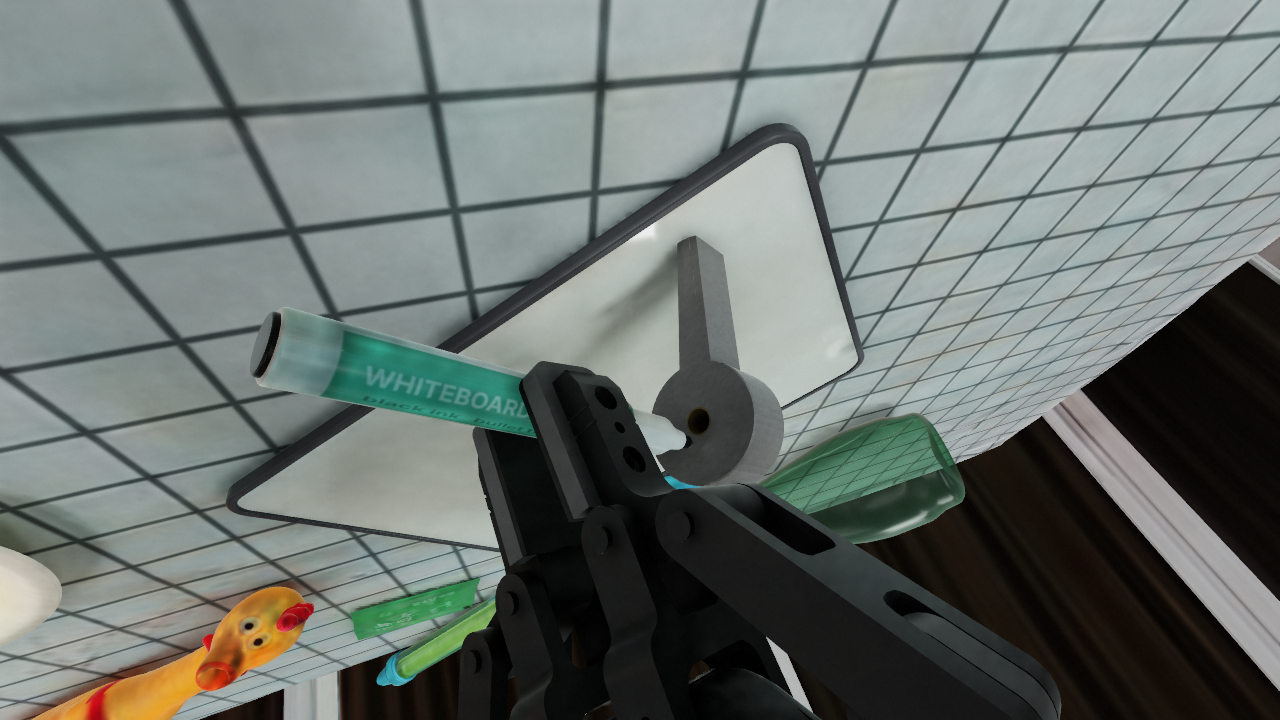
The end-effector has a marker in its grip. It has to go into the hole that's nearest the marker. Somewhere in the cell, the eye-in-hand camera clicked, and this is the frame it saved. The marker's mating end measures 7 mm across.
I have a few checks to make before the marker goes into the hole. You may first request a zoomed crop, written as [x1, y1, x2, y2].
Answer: [620, 380, 740, 500]
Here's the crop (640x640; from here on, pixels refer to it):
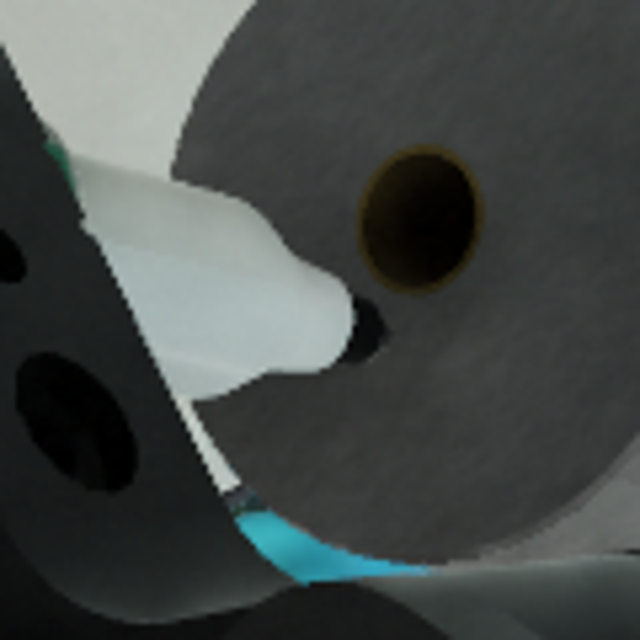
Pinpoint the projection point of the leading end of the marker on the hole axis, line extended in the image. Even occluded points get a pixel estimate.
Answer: (388, 210)
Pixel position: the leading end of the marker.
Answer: (384, 337)
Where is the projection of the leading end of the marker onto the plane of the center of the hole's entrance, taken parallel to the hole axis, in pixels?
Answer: (415, 344)
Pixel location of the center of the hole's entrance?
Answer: (418, 219)
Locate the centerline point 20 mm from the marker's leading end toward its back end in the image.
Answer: (167, 287)
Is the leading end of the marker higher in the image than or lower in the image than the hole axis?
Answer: Lower
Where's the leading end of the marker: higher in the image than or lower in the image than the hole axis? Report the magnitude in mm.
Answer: Lower, 7.7 mm
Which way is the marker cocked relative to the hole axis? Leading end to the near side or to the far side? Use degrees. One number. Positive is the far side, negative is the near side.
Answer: -4
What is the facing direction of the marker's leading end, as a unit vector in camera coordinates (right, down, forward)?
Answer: [0.69, 0.25, 0.68]
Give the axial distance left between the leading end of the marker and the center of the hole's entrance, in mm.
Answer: 3.4 mm
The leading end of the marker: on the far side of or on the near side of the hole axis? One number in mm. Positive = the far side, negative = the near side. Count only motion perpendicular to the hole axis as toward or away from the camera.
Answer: -2.0
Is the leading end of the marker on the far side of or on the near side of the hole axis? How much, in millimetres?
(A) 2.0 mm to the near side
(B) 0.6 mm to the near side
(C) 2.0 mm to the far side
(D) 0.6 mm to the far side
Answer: A
